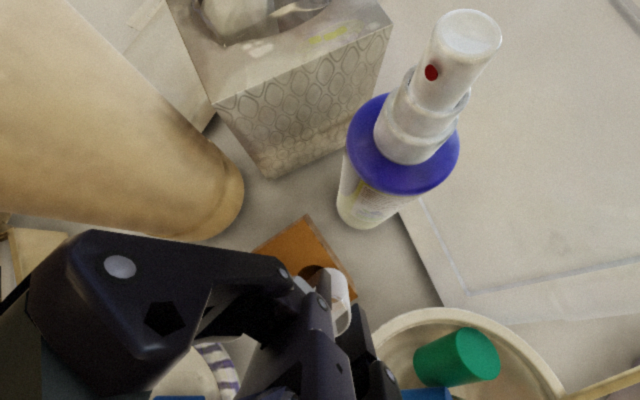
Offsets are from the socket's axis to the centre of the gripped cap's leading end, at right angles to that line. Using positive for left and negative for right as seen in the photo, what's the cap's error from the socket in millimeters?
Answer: -9 mm

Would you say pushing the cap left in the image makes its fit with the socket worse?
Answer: No

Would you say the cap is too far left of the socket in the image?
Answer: No
